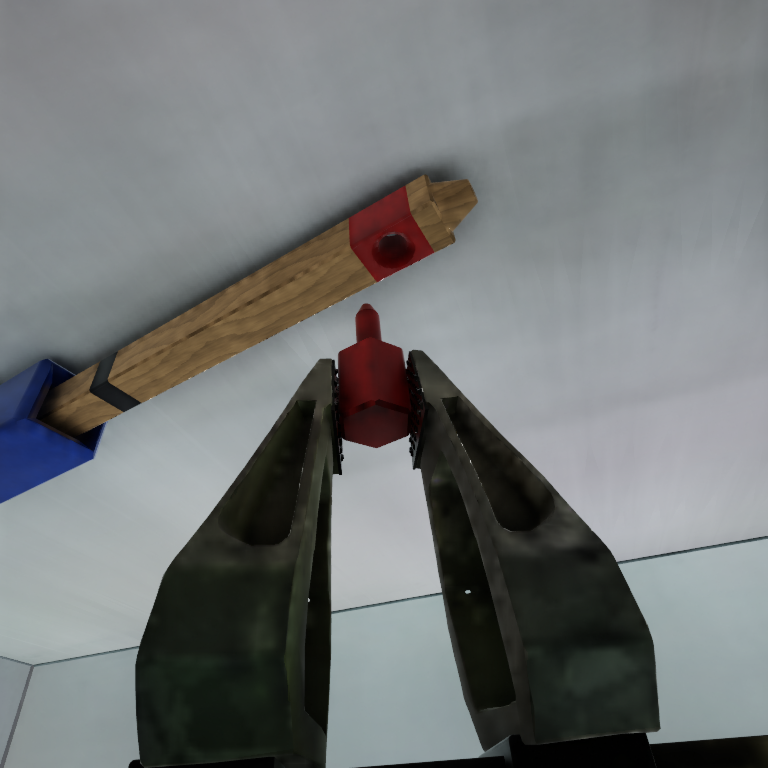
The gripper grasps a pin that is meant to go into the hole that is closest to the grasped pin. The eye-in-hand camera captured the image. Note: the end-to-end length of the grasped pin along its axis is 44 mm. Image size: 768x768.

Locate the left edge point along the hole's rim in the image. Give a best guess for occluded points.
(373, 252)

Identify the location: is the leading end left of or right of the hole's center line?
Left

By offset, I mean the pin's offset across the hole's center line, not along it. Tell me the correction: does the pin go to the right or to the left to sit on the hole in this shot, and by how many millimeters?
To the right, 9.5 millimeters

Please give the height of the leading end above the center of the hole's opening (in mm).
11.9 mm

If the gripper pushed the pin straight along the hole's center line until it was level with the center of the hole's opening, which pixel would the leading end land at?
(364, 281)

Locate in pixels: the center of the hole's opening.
(393, 250)

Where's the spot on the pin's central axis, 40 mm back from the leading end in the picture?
(374, 414)

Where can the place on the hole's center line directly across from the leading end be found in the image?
(396, 275)

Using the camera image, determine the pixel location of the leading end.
(366, 307)

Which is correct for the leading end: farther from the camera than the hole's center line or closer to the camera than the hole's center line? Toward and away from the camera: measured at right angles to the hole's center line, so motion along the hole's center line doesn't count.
Farther

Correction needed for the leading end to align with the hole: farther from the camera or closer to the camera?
Closer

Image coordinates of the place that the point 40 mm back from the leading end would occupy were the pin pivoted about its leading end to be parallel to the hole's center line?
(374, 415)
